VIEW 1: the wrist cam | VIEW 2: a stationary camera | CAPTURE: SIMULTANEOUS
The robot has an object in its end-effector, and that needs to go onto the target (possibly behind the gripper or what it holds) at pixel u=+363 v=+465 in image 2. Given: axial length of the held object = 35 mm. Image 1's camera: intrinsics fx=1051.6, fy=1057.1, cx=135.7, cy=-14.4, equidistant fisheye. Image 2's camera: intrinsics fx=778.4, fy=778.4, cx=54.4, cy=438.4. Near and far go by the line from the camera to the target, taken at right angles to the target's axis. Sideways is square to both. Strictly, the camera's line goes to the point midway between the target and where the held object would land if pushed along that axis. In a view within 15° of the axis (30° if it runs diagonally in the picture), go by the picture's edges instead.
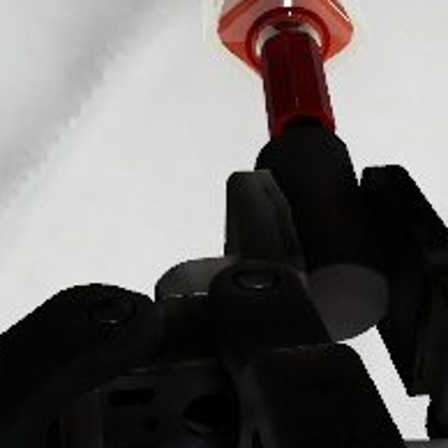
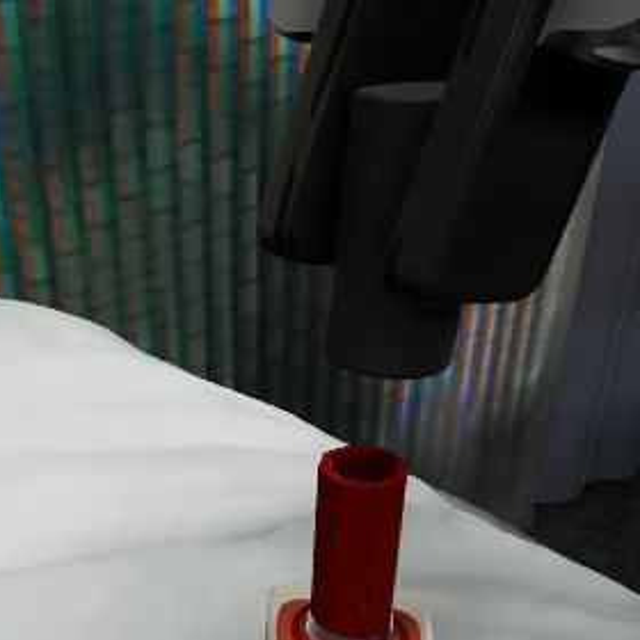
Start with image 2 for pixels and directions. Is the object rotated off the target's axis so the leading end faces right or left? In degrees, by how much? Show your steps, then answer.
Leading end at [385, 355]
30 mm back along its center line: [422, 129]
If it were straight, that would be at [406, 129]
The difference has a component of 16.3 px right
At about 8.93 px/mm, that's 16.3 / 8.93 = 1.8 mm
Its rear end leans asin(1.8 / 30) = 3° that way, so its leading end points left
Final answer: Left, 3°
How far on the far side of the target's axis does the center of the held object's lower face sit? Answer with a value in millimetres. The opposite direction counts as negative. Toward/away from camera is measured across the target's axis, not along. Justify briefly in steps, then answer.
Image 2: leading end at [385, 355], target at [363, 465]
Image 1: leading end at [302, 165], target at [303, 135]
Let g be the gap along the axis, d the offset away from image 2's camera, and s the offset to the right in image 2
s ≈ 1.7 mm
In image 2 it looks 15.7 mm out along the axis: 0.87 g + 0.49 d = 15.7
In image 1 it looks 5.1 mm out along the axis: 0.61 g - 0.69 d - 0.38 s = 5.1
Solving: g = 15.2 mm, d = 5.1 mm
Final answer: 5.1
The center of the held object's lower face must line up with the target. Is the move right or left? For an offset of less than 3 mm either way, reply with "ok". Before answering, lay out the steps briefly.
Leading end at [385, 355], target at [363, 465]
Gap along the axis ≈ 15.2 mm
Pushed straight on, it lands at [377, 449]
Its miss has a component of 12.6 px right
Scale that way ≈ 7.29 px/mm
Offset = 12.6 / 7.29 = 1.7 mm
Final answer: ok
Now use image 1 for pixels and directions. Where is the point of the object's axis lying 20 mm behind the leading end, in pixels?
[320, 241]
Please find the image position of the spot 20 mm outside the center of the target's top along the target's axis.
[314, 205]
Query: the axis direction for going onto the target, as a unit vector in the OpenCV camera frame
[0.03, -0.49, 0.87]
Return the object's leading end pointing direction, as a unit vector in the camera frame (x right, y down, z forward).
[-0.02, -0.46, 0.89]
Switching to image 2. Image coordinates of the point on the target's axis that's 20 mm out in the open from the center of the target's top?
[373, 336]
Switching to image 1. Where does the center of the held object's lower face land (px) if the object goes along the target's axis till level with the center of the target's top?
[294, 113]
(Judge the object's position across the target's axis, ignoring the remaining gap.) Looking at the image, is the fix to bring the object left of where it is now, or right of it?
The fix is to bring it right.
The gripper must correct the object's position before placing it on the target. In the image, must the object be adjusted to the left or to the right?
To the right
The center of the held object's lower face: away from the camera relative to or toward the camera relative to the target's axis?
Toward
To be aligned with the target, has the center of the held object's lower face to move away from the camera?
Yes
